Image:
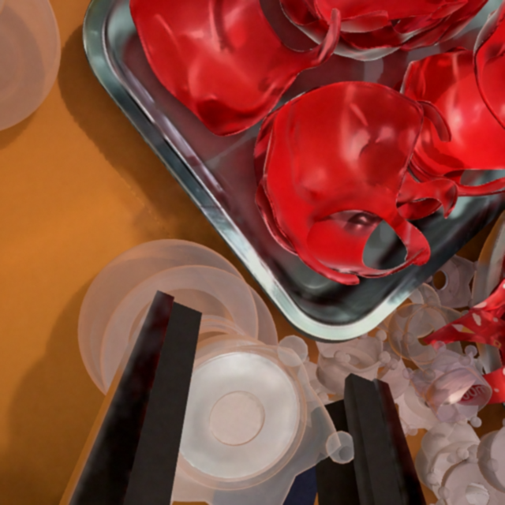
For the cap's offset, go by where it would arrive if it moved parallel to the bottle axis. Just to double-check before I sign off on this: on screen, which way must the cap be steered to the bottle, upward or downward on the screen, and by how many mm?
Downward, 1.5 mm
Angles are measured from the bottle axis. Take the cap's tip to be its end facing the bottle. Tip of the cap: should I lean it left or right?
Left.
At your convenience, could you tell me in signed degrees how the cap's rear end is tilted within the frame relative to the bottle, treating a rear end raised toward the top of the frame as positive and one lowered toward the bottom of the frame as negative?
-3°
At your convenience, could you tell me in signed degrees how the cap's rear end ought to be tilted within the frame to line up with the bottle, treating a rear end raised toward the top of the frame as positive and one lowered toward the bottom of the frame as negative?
+3°
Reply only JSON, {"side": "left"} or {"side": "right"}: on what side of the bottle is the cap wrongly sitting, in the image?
{"side": "left"}
